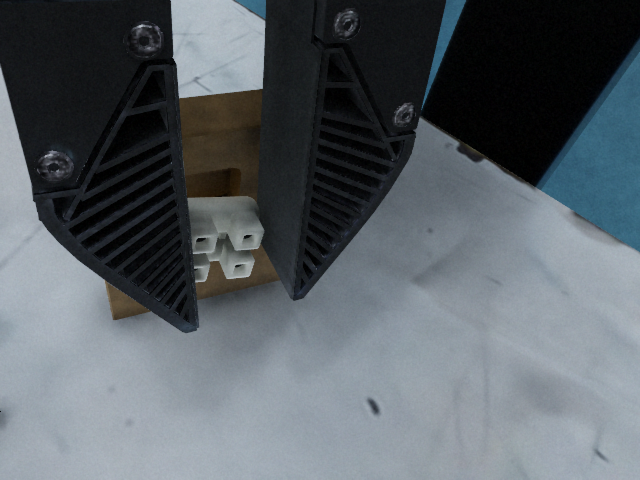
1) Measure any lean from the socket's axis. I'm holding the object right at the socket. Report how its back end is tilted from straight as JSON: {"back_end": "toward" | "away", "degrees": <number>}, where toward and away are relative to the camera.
{"back_end": "toward", "degrees": 7}
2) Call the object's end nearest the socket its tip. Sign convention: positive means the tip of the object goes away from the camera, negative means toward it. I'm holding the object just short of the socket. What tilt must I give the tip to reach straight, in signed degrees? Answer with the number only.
-7
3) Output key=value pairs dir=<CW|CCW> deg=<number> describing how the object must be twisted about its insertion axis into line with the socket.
dir=CCW deg=12
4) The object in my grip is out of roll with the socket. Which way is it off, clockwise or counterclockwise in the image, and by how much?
Clockwise, by 12°.
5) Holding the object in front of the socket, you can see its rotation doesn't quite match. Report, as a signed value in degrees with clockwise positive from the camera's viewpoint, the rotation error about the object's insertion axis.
+12 degrees
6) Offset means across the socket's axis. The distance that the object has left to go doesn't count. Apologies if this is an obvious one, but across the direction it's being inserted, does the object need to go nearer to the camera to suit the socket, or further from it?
further
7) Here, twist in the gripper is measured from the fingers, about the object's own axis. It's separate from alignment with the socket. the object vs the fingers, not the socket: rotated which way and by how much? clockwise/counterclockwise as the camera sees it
clockwise, 11°
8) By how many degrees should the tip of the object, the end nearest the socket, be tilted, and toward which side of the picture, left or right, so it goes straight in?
2° to the right
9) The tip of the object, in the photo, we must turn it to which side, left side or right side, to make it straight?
right
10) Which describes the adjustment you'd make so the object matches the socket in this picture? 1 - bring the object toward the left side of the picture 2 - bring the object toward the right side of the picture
1
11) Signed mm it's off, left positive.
-1 mm
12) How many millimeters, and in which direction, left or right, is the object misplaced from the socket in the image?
1 mm, right
